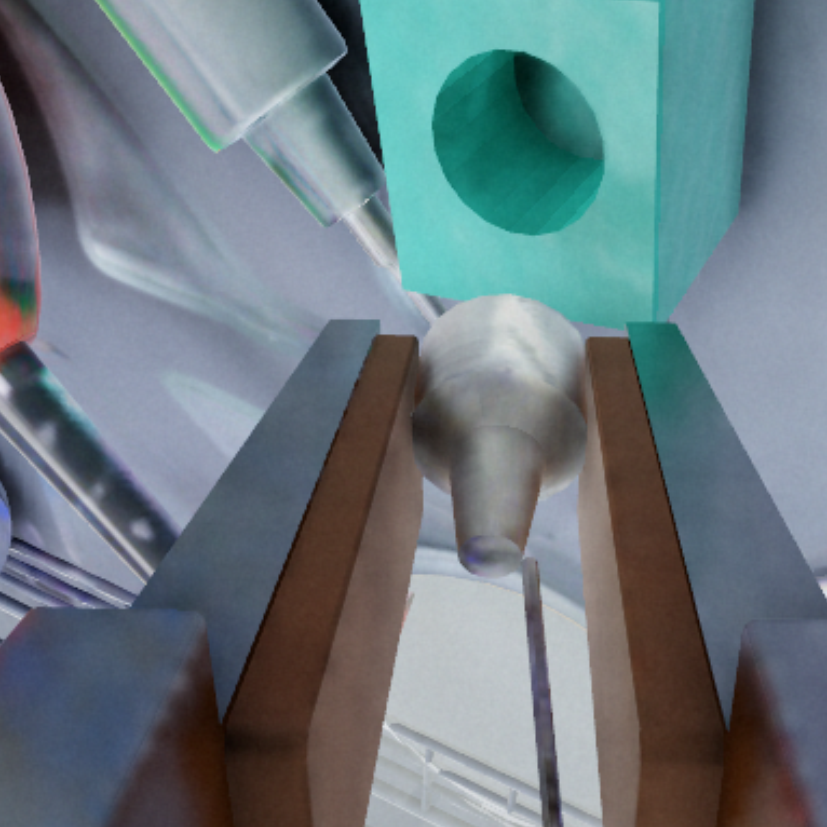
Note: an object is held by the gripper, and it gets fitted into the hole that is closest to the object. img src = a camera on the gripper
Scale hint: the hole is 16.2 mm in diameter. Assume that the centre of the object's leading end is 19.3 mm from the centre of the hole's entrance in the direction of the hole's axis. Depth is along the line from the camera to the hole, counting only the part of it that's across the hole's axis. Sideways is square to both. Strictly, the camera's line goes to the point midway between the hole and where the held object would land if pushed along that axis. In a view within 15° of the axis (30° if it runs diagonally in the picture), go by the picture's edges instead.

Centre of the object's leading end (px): (503, 365)
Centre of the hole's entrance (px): (515, 147)
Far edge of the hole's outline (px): (466, 206)
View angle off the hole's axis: 34°
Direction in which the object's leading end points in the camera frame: [0.06, -0.71, 0.70]
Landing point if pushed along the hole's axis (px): (598, 250)
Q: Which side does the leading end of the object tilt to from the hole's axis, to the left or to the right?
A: Left
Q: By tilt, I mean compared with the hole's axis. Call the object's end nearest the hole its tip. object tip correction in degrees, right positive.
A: 20
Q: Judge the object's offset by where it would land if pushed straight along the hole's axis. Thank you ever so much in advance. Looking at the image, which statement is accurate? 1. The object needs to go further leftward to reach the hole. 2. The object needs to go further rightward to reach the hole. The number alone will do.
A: 1
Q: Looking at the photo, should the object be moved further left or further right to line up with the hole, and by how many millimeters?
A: Further left, 11 mm
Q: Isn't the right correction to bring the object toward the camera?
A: Yes
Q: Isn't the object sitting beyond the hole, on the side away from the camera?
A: Yes
